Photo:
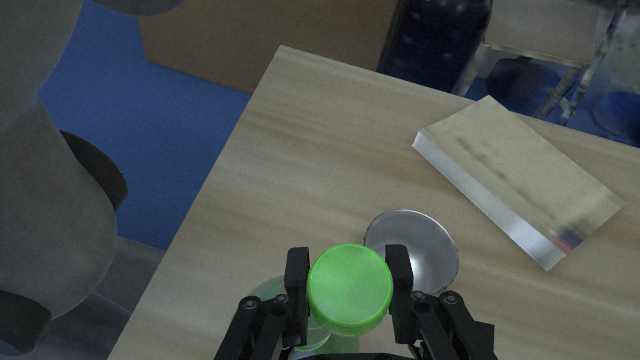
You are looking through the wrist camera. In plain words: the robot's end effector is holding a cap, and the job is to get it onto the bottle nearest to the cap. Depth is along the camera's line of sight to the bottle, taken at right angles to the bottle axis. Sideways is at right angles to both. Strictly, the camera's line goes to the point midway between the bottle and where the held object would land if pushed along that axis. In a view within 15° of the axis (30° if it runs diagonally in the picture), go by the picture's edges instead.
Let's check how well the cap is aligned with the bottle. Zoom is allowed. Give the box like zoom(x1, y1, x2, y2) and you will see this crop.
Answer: zoom(250, 140, 470, 360)
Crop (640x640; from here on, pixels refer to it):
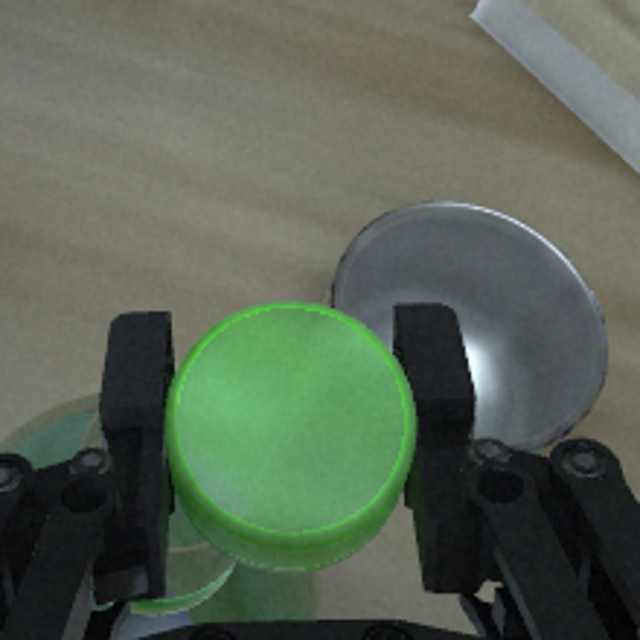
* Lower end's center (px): [287, 451]
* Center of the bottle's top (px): [172, 464]
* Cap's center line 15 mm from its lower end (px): [286, 420]
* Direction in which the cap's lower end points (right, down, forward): [0.06, 0.47, 0.88]
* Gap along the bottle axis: 6.7 mm
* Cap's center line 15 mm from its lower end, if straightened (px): [310, 401]
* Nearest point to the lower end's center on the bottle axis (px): [179, 444]
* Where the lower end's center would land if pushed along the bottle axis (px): [277, 471]
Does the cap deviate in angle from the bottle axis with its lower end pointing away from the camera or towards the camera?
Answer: Away
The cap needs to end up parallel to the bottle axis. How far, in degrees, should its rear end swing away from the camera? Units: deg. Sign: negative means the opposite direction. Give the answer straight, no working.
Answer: 12
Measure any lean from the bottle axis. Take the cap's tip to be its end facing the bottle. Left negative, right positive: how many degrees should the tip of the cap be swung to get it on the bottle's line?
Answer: -7°
